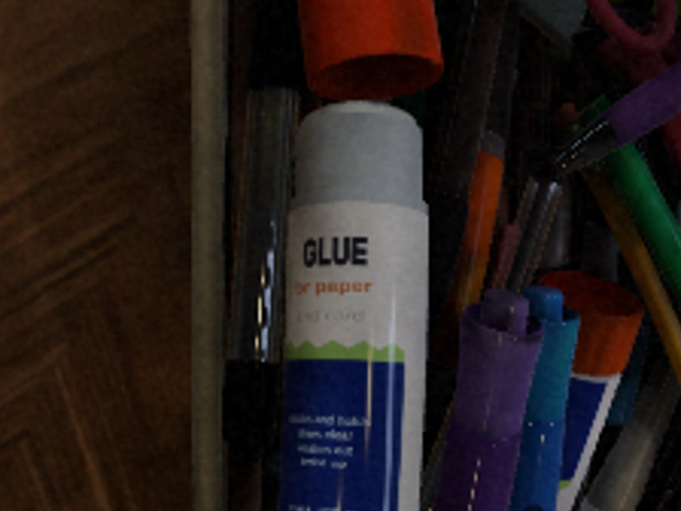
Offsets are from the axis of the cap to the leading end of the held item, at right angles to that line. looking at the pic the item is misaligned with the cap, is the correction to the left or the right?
to the right

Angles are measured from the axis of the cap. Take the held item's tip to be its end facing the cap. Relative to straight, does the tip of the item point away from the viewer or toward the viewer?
away

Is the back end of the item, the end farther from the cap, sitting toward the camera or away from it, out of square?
Toward the camera

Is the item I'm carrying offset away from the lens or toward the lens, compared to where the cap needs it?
It's offset toward the lens.

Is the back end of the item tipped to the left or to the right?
left

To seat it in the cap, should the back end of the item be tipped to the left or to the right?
right
